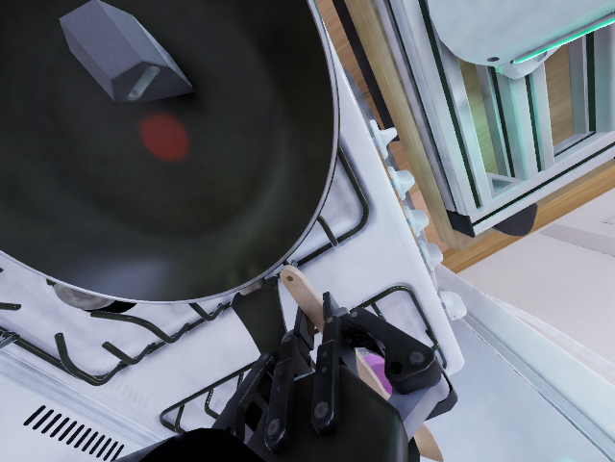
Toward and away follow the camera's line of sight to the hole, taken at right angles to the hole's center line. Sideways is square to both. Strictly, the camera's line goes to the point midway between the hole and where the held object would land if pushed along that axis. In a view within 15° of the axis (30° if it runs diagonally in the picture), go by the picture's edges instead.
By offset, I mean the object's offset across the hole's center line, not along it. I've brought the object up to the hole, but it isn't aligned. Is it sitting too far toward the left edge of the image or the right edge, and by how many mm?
The left edge, 3 mm
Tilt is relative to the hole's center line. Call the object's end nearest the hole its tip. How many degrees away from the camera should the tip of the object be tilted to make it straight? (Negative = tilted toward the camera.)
-3°
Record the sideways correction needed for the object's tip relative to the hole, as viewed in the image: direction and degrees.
Left, 2°
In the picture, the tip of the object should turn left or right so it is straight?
left
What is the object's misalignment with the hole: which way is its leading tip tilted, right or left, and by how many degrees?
Right, 2 degrees
